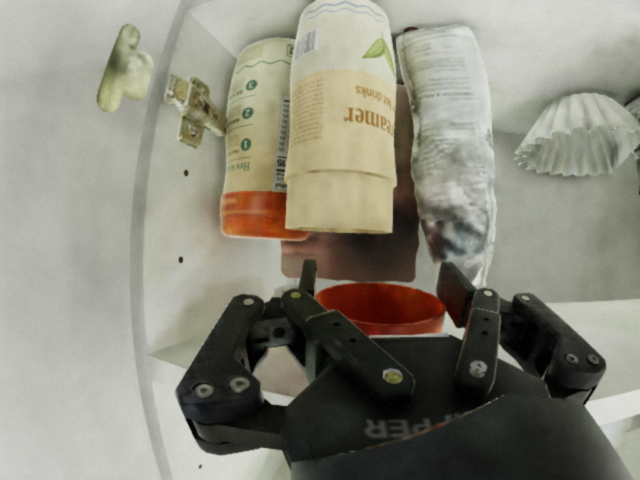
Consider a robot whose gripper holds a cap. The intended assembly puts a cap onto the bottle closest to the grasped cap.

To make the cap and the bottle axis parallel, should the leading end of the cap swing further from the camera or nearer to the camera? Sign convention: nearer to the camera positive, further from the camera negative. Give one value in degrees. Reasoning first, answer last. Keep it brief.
Leading end at [380, 299]
20 mm back along its center line: [377, 331]
If it were straight, that would be at [378, 333]
The difference has a component of 1.3 px further from the camera
At about 0.51 px/mm, that's 1.3 / 0.51 = 2.5 mm
Its back end leans asin(2.5 / 20) = 7° that way, so its leading end points nearer to the camera
Answer: -7
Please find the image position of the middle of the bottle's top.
[339, 230]
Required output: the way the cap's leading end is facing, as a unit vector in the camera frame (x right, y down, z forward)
[0.04, -0.99, -0.12]
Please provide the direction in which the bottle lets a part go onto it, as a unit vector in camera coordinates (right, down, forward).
[0.04, -1.00, 0.01]
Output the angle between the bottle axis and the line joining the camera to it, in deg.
87°
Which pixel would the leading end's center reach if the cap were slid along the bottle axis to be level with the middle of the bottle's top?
[384, 230]
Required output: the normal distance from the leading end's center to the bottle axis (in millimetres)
36.0 mm
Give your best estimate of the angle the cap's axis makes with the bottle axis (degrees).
8°
